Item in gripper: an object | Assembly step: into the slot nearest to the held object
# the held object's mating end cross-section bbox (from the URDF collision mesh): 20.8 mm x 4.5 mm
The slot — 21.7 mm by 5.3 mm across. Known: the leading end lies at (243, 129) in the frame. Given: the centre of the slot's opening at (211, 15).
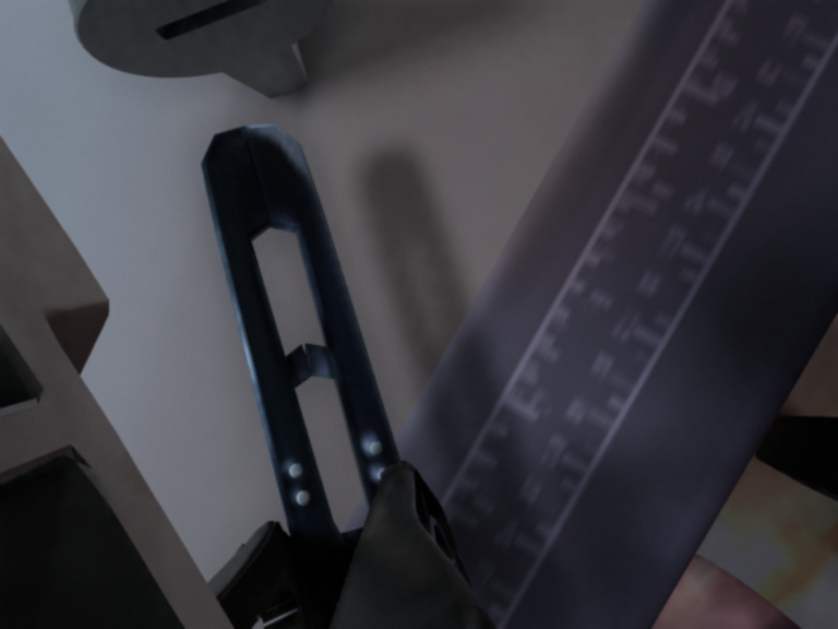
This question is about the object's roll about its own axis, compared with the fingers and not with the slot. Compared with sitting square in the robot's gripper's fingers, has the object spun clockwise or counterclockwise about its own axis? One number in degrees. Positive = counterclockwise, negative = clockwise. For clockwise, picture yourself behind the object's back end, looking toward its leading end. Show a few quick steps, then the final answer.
Across its leading end, its midline runs from (210, 135) to (276, 123)
Square in the fingers, that would run from (213, 141) to (273, 117)
So it's rolled about 27° clockwise
Answer: -27
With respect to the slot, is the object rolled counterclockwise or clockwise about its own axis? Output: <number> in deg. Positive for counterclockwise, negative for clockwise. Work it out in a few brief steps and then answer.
Across its leading end, its midline runs from (210, 135) to (276, 123)
Matched to the slot, that would run from (213, 140) to (274, 117)
So it's rolled about 25° clockwise
Answer: -25
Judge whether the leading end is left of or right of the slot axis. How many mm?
Right, 0.2 mm
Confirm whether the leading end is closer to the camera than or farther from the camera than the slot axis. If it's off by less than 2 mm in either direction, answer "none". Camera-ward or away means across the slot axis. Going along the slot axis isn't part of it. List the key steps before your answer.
Leading end at (243, 129), slot at (211, 15)
Gap along the axis ≈ 17.4 mm
Pushed straight in, it lands at (222, 50)
Its miss has a component of 36.5 px farther from the camera
Scale that way ≈ 2.51 px/mm
Offset = 36.5 / 2.51 = 14.5 mm
Answer: Farther
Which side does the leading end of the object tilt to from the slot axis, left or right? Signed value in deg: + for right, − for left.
0
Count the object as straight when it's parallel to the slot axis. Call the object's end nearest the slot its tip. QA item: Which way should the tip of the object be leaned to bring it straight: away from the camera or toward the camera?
The tip should be leaned 2° toward the camera.
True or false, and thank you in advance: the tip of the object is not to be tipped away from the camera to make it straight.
True
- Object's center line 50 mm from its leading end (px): (310, 367)
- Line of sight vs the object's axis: 66°
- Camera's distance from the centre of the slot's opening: 19.7 cm
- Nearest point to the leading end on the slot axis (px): (234, 99)
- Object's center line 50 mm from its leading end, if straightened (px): (308, 369)
